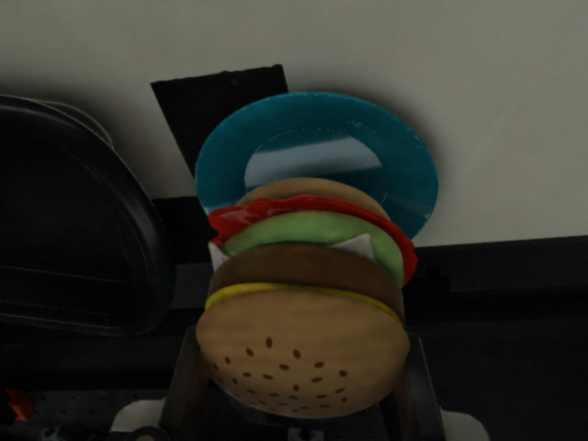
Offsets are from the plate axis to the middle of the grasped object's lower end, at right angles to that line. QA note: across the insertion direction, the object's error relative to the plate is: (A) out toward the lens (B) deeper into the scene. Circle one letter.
B

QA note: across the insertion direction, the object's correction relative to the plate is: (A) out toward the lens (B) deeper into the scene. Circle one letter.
A

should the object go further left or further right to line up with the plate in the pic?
further right

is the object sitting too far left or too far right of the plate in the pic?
too far left

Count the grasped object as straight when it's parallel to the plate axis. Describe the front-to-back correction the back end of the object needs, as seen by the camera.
Leaning toward the camera

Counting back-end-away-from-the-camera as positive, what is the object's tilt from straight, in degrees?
4.8 degrees

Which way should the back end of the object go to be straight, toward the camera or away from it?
Toward the camera, by 4.8°.
